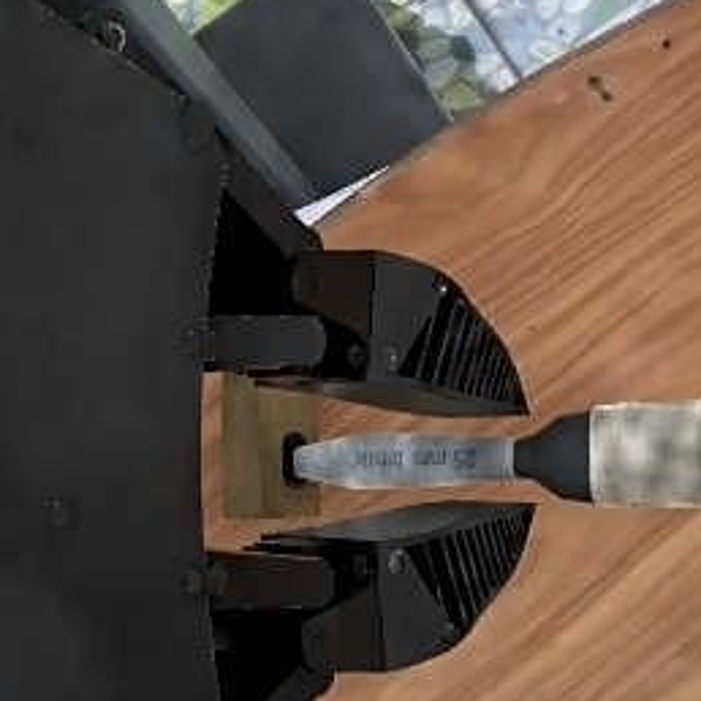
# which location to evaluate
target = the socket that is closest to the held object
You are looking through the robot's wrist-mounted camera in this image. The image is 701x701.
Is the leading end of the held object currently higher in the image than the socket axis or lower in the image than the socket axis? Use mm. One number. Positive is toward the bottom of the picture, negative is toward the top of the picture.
0.6
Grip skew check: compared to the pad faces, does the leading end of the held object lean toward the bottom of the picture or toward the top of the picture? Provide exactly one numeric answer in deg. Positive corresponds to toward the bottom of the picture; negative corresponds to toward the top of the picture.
0
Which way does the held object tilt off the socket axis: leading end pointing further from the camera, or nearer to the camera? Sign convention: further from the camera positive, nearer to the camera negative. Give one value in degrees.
6
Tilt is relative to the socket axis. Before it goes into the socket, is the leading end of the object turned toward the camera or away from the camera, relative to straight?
away
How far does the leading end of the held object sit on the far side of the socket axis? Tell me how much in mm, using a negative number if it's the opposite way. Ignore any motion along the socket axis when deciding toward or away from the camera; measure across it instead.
0.1
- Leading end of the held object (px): (301, 462)
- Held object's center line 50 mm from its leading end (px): (401, 460)
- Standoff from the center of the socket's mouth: 3.1 mm
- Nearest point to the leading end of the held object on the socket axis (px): (301, 460)
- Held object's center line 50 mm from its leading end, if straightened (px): (415, 458)
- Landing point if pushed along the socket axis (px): (295, 462)
